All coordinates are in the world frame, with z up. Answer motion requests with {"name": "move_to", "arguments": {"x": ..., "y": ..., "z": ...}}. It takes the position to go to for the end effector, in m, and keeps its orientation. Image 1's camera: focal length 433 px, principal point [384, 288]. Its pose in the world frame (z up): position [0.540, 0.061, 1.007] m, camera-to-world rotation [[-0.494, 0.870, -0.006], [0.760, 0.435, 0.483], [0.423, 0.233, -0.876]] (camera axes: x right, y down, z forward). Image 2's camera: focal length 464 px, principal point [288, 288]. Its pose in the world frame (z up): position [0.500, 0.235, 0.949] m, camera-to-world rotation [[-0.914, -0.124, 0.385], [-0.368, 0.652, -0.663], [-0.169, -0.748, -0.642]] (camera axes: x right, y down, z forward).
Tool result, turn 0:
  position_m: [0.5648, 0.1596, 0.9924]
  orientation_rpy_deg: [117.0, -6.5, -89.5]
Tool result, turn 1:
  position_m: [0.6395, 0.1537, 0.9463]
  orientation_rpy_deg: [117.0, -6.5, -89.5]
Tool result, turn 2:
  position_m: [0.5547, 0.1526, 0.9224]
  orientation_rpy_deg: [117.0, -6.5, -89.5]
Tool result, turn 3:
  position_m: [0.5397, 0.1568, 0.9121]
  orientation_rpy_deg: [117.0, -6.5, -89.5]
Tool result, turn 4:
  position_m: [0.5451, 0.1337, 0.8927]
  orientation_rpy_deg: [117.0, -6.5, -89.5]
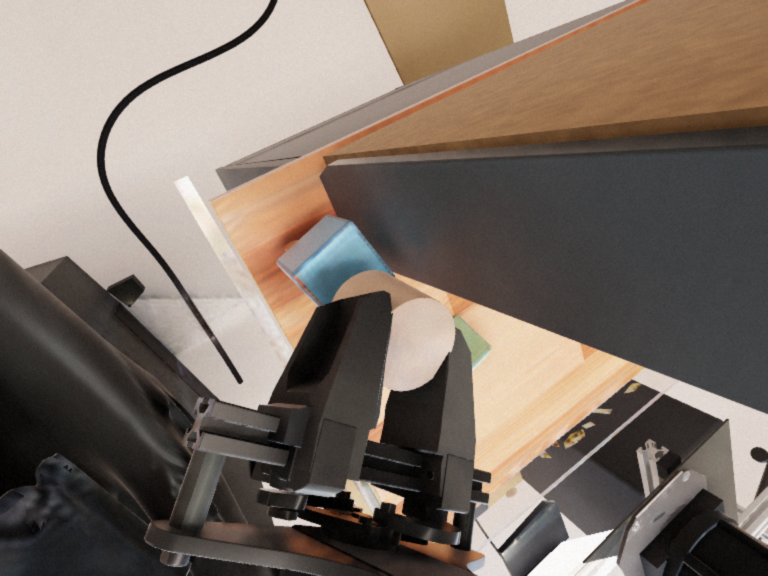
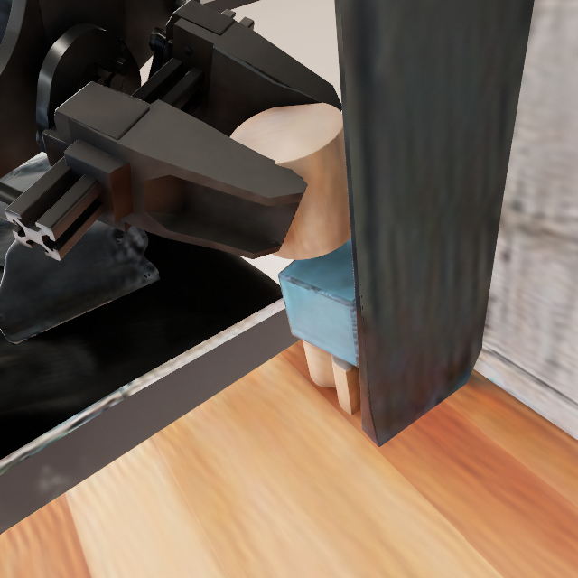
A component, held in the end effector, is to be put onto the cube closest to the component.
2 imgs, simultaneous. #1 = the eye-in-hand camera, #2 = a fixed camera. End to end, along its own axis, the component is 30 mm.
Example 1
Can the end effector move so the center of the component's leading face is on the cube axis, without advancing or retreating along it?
{"name": "move_to", "arguments": {"x": 0.5386, "y": 0.1280, "z": 0.8927}}

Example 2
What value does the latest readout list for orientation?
[117.0, -6.5, -89.5]

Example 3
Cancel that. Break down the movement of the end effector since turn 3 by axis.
[0.0054, -0.0231, -0.0194]
